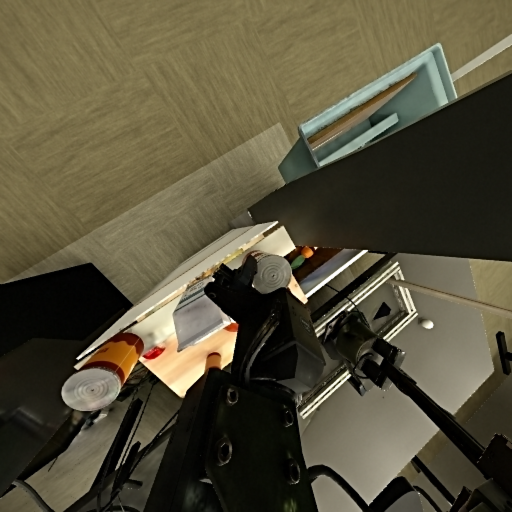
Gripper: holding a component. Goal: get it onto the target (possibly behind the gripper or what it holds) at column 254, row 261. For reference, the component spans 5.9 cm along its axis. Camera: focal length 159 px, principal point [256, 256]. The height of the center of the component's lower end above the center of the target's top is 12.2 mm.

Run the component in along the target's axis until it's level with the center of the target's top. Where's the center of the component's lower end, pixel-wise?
[254, 263]
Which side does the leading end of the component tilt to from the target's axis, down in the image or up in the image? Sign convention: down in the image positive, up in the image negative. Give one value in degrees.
0.9
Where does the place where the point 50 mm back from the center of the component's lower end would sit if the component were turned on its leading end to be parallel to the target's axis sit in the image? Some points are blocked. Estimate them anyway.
[268, 274]
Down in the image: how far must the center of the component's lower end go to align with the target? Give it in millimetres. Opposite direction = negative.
-3.3
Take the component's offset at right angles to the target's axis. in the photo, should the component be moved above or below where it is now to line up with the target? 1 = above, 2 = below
1
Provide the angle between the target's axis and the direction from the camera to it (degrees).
17.4 deg
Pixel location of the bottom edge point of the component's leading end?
[256, 280]
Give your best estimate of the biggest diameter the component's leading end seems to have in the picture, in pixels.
31 px
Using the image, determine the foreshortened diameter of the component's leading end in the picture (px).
29 px
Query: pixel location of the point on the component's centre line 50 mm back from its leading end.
[269, 273]
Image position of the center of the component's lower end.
[256, 265]
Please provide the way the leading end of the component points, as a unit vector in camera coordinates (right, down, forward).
[-0.26, -0.12, 0.96]
